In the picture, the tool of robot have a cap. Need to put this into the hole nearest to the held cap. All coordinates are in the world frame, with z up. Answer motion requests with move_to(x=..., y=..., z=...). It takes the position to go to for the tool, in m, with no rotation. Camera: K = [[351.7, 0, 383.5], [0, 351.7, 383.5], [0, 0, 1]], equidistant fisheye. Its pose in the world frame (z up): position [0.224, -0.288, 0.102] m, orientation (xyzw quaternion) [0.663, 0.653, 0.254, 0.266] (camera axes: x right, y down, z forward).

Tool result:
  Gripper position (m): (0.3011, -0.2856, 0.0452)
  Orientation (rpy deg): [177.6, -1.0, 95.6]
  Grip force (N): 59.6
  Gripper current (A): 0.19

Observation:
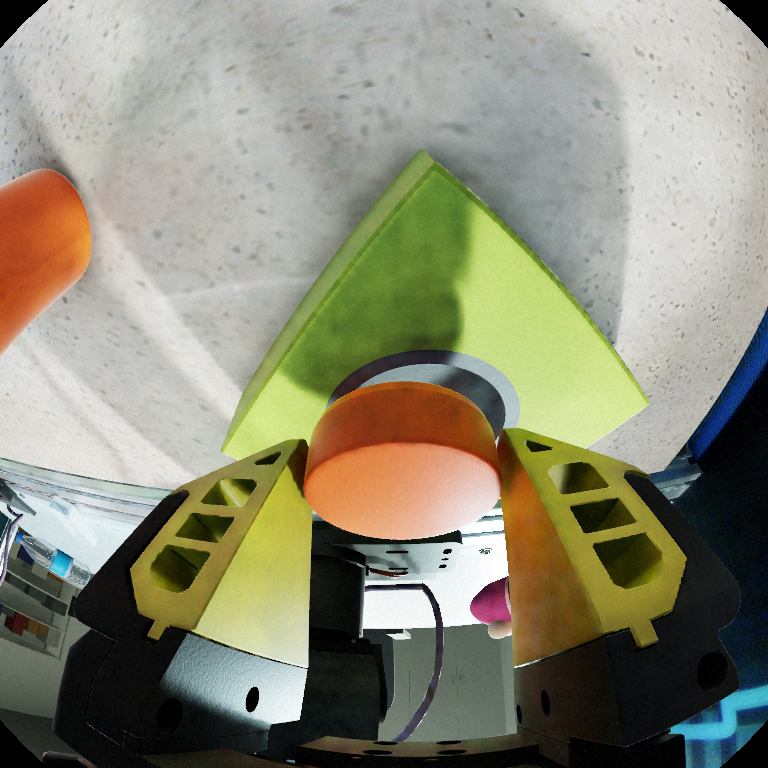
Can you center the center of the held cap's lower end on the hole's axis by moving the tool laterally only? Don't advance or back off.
move_to(x=0.3050, y=-0.2788, z=0.0452)

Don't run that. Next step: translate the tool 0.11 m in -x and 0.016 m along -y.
move_to(x=0.1911, y=-0.3016, z=0.0452)
